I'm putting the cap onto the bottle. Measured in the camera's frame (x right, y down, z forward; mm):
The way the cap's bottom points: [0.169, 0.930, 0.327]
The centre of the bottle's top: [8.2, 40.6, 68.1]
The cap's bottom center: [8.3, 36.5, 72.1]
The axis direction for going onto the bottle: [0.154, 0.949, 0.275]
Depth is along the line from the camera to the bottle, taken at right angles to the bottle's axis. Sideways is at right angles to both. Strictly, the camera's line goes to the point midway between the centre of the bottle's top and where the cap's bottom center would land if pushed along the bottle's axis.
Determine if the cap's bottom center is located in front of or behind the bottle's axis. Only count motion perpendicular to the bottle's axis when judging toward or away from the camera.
Behind

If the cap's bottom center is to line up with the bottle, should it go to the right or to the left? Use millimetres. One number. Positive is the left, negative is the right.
1

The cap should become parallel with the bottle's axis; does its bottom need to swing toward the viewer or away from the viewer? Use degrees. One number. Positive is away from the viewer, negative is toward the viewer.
-3

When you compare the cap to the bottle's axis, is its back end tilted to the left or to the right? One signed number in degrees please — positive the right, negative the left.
-1
